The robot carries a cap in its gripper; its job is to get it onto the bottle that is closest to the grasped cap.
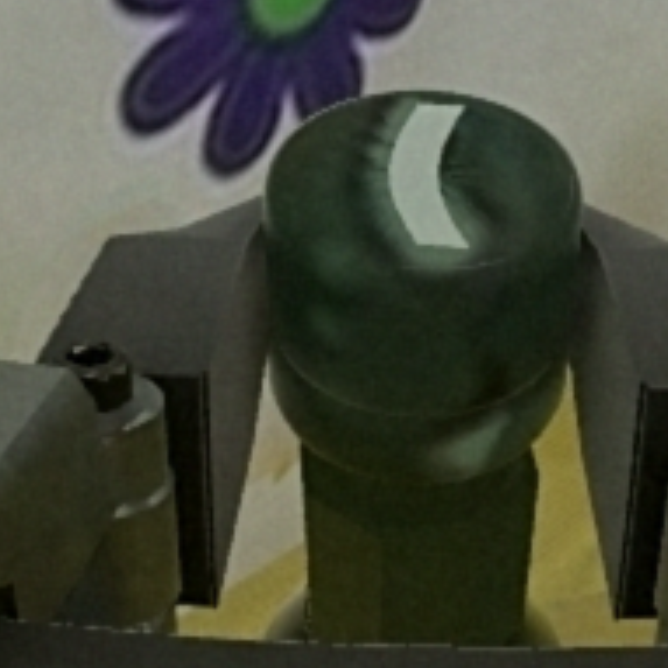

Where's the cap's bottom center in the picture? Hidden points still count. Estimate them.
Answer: (416, 381)
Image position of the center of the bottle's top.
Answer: (416, 451)
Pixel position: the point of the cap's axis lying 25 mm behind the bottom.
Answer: (423, 200)
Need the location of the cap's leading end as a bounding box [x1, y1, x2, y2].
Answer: [272, 286, 560, 491]
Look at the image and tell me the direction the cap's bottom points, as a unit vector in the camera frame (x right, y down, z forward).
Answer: [-0.01, 0.86, 0.51]
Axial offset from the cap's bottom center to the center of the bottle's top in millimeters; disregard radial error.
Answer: 4.4 mm
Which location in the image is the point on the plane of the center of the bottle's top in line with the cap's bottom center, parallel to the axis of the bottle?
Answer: (416, 411)
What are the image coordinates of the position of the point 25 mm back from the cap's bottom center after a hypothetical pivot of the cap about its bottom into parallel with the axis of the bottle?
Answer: (420, 187)
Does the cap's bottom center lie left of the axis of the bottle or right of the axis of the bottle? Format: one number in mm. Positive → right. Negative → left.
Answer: -0.1
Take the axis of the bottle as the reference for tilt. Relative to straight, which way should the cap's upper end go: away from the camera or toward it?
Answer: Its upper end should go away from the camera.
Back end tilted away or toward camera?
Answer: toward
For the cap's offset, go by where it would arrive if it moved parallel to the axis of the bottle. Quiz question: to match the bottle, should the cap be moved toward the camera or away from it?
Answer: Toward it
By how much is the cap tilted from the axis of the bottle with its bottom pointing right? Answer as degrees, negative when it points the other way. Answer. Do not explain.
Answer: -0.6
